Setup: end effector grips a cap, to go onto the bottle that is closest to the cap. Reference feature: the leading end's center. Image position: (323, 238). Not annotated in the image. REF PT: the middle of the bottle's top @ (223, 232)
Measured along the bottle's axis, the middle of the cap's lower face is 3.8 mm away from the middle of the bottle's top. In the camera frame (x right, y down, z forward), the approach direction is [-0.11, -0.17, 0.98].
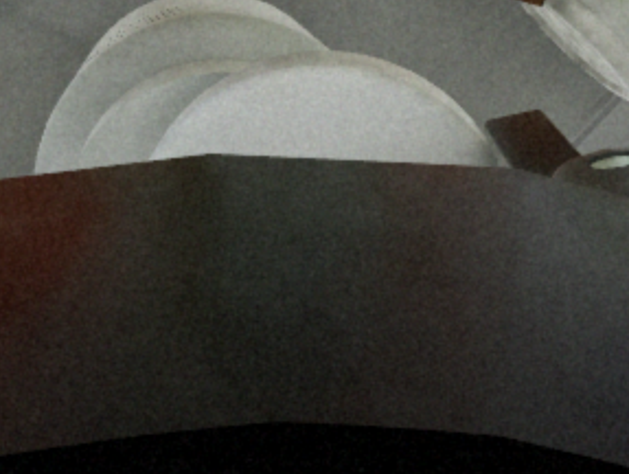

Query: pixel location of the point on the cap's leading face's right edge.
(513, 238)
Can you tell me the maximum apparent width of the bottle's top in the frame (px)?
326
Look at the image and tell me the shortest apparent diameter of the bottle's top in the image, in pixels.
312
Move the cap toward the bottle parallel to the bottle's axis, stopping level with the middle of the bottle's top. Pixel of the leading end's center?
(321, 231)
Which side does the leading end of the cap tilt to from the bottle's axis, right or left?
Right
